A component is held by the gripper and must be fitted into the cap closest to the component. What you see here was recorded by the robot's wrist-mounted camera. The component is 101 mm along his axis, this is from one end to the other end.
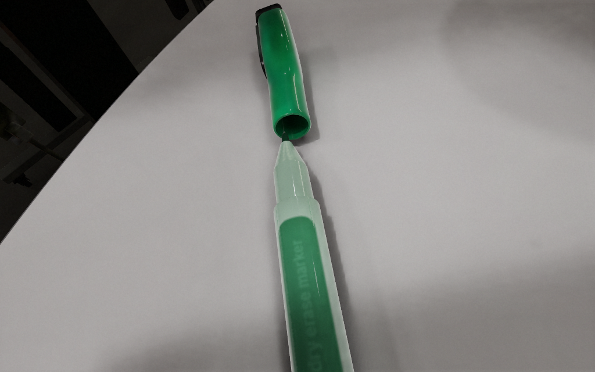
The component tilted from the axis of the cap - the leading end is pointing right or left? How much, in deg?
Left, 0.2°
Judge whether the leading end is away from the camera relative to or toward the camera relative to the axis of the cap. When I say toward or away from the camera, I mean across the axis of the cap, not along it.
Toward
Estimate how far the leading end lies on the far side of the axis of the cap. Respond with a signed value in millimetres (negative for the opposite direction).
-1.6
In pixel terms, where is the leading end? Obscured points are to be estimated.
[284, 130]
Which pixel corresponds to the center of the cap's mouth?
[292, 127]
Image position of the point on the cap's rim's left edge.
[275, 129]
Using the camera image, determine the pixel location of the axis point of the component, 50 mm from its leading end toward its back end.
[315, 324]
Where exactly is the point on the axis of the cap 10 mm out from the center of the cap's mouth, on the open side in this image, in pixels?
[297, 154]
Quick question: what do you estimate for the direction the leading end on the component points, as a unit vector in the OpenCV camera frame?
[-0.13, -0.79, 0.60]
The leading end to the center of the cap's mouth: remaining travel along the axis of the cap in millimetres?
2.5 mm
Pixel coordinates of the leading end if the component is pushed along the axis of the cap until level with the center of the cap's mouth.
[283, 124]
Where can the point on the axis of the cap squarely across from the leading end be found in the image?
[293, 133]
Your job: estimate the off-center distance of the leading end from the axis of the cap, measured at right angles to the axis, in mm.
2.8 mm
